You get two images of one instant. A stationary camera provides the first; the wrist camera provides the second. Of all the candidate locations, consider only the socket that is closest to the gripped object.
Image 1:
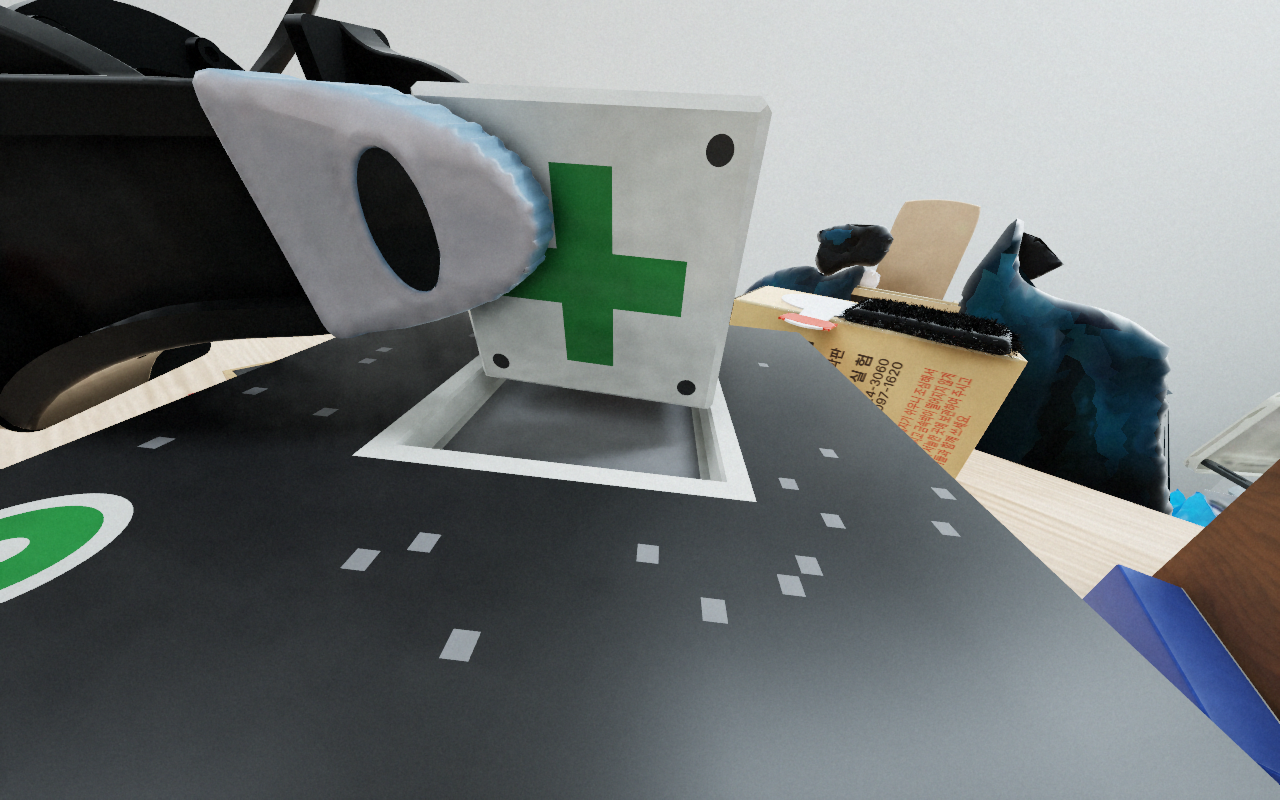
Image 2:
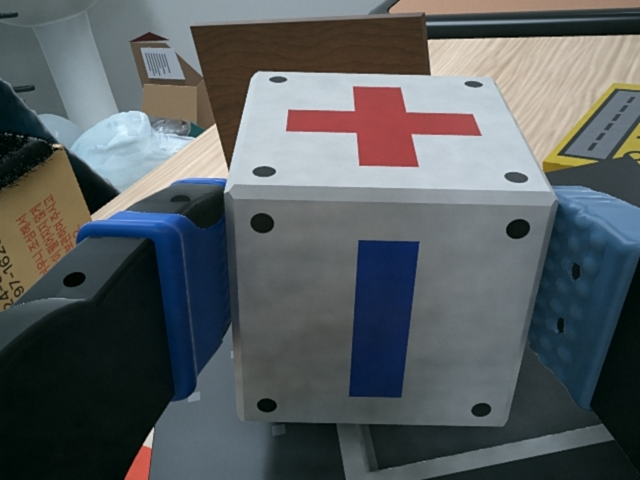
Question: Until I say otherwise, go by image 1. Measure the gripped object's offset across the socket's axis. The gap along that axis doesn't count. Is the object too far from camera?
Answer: Yes

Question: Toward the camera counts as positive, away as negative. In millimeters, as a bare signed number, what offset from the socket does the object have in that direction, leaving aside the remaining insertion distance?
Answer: -19

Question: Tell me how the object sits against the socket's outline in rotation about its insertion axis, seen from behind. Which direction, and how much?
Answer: Clockwise, 7 degrees

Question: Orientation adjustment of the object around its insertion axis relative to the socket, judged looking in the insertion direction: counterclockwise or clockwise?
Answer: counterclockwise

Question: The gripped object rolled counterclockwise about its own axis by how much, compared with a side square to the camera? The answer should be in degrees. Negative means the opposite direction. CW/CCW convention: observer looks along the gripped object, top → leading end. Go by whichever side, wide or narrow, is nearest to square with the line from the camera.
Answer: -13

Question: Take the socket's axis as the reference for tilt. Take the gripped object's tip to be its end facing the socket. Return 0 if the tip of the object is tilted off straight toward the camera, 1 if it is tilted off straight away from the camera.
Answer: 1

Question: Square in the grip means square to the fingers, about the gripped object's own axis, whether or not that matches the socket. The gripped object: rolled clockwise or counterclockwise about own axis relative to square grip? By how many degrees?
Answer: counterclockwise, 1 degree

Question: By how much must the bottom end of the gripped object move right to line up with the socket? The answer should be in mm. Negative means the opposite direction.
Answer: -6

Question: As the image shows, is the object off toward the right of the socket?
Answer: Yes
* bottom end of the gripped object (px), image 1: [619, 339]
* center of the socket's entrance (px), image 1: [589, 390]
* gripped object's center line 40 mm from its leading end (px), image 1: [620, 149]
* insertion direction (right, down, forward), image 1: [-0.09, 0.88, 0.46]
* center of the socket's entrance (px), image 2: [468, 350]
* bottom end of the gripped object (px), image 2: [366, 339]
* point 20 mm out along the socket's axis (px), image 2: [461, 270]
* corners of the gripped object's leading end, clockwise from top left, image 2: [257, 268], [464, 273], [507, 432], [236, 426]
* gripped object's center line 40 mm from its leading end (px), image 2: [379, 164]
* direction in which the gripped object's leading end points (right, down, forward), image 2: [-0.02, 0.84, 0.55]
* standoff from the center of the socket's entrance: 5 mm
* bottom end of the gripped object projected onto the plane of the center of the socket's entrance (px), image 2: [369, 358]
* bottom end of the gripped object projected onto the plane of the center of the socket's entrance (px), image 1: [618, 358]

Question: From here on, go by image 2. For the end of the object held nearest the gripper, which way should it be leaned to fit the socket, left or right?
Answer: left

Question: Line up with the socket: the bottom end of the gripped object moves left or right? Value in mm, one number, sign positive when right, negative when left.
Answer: 20

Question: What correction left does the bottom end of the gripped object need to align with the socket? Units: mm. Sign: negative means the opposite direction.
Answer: -20
